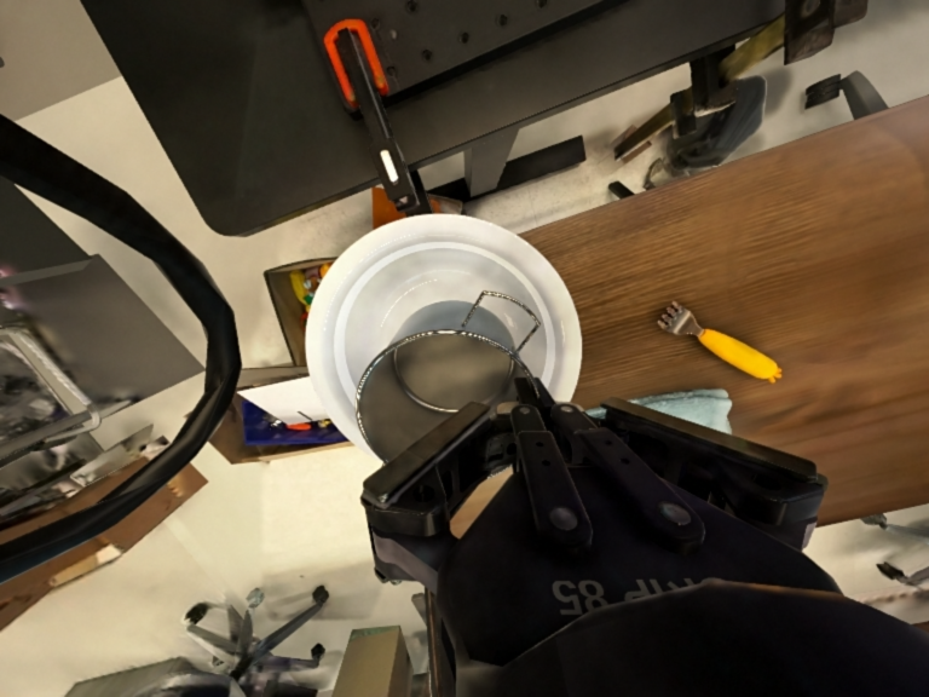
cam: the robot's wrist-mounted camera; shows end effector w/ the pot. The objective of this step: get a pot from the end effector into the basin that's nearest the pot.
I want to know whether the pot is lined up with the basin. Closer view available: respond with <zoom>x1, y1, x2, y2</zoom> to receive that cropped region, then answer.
<zoom>170, 190, 630, 650</zoom>
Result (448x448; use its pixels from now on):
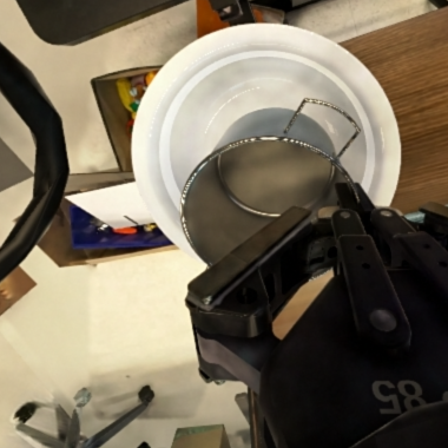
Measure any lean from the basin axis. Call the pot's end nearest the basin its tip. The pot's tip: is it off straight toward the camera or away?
Toward, by 6.2°.
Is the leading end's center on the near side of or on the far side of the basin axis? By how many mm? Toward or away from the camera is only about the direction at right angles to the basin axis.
5 mm to the near side
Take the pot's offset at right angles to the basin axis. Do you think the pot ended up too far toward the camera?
Yes
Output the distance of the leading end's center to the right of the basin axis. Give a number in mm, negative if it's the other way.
8
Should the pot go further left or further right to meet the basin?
left
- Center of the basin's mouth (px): (265, 166)
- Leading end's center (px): (276, 166)
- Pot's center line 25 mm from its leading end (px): (274, 183)
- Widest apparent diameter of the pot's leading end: 121 px
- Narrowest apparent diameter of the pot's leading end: 109 px
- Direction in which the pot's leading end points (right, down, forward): [0.01, -0.40, 0.92]
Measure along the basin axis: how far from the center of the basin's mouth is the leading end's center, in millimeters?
Hard to tell from this far: about 0 to 18 mm. A closer look would help.
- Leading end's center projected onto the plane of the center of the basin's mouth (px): (276, 162)
